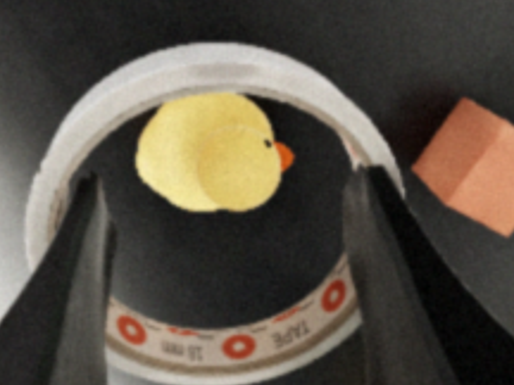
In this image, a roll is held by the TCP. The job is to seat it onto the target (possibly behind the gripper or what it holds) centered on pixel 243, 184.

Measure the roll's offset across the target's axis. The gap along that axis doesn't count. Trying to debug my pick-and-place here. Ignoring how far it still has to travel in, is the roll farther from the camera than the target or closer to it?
Closer
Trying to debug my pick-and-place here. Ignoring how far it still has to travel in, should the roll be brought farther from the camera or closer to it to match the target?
Farther
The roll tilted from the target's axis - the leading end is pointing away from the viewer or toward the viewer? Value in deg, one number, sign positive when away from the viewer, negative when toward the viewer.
0
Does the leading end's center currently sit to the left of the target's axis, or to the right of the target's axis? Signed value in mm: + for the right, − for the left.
-9
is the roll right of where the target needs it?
no
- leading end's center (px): (219, 218)
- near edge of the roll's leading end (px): (166, 47)
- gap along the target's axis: 25 mm
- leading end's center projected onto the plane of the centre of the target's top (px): (210, 179)
